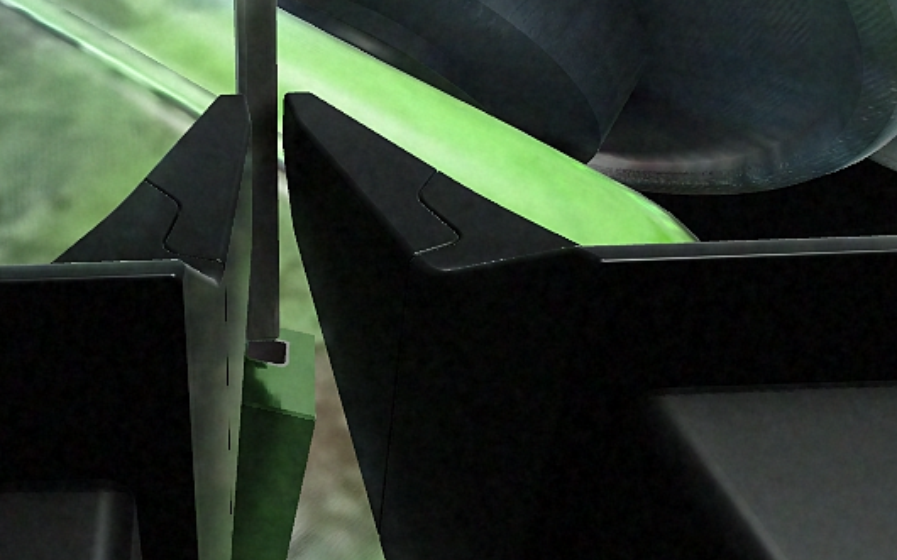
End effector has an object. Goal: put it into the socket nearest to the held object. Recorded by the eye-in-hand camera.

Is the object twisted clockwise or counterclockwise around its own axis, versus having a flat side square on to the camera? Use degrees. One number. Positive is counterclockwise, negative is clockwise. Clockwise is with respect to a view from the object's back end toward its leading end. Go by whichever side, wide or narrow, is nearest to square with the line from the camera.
7
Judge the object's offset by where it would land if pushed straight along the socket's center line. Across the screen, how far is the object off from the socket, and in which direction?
1.5 mm to the left
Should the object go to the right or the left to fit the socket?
It should go to the right.
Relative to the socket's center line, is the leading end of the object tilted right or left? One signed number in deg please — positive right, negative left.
10
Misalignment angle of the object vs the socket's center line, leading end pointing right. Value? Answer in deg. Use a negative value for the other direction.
10
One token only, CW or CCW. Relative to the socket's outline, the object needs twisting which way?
CW
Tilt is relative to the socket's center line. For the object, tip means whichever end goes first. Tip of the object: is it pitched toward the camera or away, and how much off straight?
Away, 2°
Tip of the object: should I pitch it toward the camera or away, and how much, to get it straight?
Toward, 2°
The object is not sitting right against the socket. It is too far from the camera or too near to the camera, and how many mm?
Too near to the camera, by 3.8 mm.
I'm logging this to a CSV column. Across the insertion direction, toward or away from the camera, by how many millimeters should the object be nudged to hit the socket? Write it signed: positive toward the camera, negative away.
-3.8
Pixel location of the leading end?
(261,333)
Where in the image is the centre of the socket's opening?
(267,350)
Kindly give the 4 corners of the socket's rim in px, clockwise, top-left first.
(249,335), (286,343), (285,365), (246,357)
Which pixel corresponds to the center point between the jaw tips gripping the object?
(257,125)
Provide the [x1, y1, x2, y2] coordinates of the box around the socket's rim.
[246, 335, 286, 365]
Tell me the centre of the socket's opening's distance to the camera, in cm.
13.5 cm
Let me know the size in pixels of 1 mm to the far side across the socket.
3.4
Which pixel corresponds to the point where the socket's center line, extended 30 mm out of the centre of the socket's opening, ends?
(296,194)
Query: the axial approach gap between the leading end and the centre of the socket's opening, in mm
5.5 mm
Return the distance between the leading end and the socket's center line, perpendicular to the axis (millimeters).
4.1 mm
